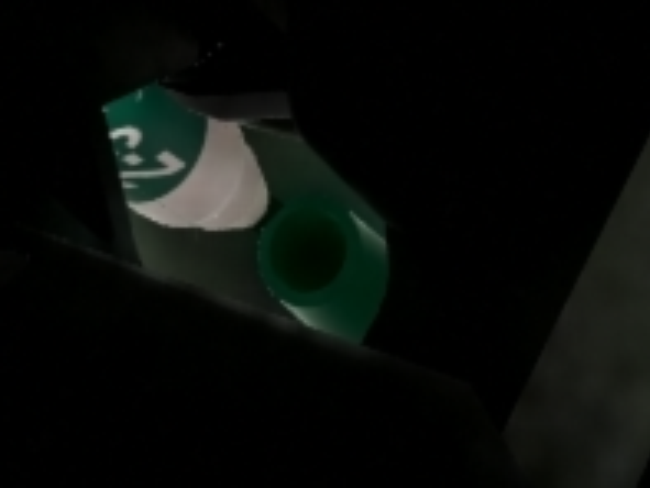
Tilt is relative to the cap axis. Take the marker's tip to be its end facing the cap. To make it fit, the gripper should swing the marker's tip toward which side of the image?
Left
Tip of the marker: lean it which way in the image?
Left
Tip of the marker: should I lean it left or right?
Left.
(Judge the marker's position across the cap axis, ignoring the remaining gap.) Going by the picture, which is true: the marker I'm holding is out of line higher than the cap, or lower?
lower
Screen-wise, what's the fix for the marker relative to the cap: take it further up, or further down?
Take it further up on the screen.
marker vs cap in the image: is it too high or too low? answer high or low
low
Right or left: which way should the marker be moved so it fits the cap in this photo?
left
